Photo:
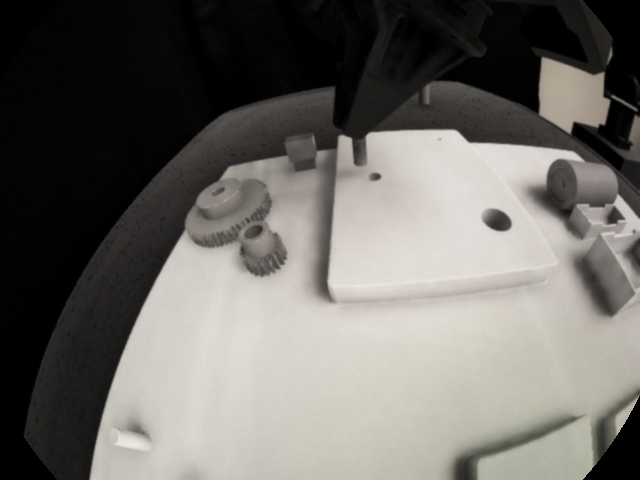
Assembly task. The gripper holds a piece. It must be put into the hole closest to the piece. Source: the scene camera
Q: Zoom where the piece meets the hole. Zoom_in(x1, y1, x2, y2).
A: zoom_in(320, 120, 420, 220)
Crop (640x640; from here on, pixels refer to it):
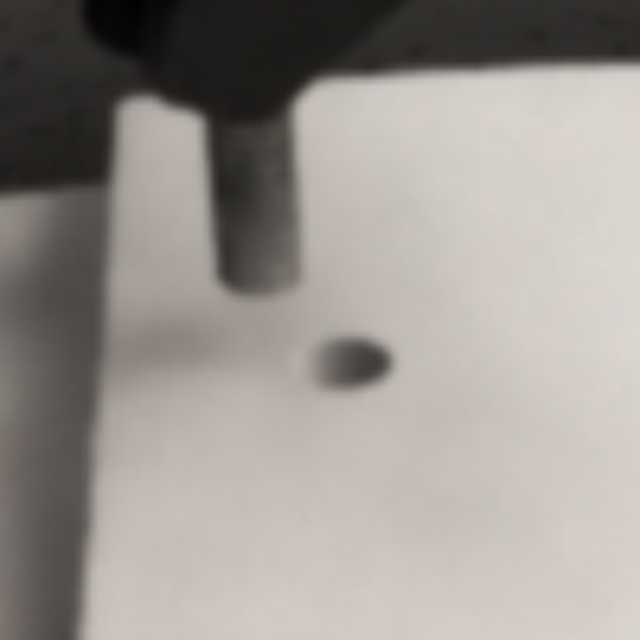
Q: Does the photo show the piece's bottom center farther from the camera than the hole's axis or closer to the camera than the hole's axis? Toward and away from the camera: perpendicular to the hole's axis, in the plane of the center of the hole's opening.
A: farther
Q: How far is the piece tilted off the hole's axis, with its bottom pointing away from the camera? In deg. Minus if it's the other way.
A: 0
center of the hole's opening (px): (342, 361)
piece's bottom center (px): (260, 277)
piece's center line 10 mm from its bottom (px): (253, 179)
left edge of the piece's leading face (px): (216, 279)
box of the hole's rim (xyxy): [294, 337, 390, 387]
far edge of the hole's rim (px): (339, 337)
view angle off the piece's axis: 63 degrees
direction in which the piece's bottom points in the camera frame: [0.15, 0.71, 0.69]
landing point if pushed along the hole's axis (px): (267, 346)
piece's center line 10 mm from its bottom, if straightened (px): (249, 179)
